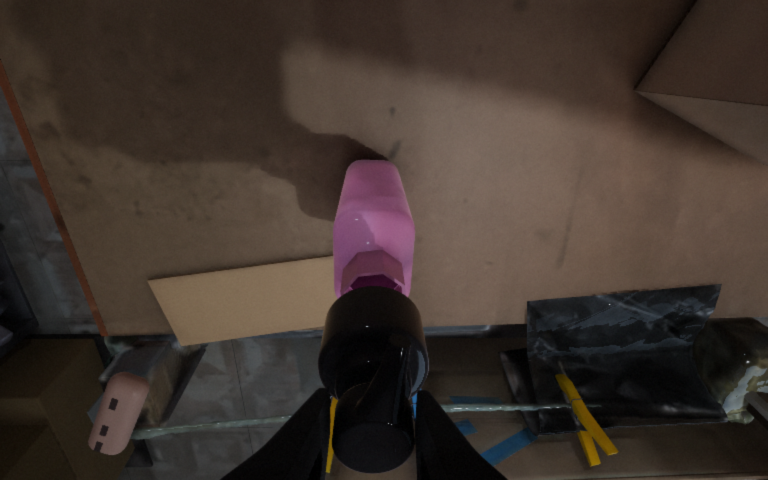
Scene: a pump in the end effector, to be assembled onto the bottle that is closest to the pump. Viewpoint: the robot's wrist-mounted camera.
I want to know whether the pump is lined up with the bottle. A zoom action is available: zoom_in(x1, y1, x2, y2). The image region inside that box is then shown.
zoom_in(190, 130, 540, 480)
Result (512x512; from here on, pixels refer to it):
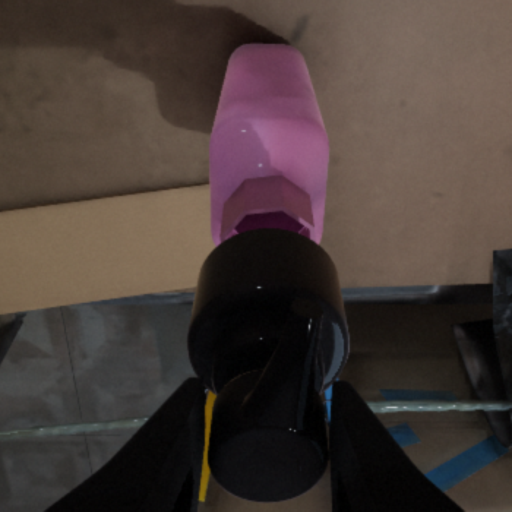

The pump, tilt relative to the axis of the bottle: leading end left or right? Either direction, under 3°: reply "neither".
neither

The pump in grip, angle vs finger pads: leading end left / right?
left

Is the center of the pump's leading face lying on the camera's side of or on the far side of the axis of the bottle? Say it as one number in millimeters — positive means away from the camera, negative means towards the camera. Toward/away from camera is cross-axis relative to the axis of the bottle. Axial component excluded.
-6.5

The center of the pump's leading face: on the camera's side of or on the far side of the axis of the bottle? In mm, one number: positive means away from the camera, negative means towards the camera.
-6.5

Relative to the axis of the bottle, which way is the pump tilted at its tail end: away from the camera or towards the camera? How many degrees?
1° towards
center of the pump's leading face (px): x=268, y=288
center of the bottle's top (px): x=269, y=248
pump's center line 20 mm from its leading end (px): x=268, y=346
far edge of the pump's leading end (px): x=269, y=343
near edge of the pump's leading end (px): x=267, y=228
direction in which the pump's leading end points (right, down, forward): [-0.02, -0.42, 0.91]

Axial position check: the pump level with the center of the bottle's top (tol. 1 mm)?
no
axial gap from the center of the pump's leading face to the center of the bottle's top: 26.6 mm
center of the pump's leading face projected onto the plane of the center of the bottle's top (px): x=268, y=230
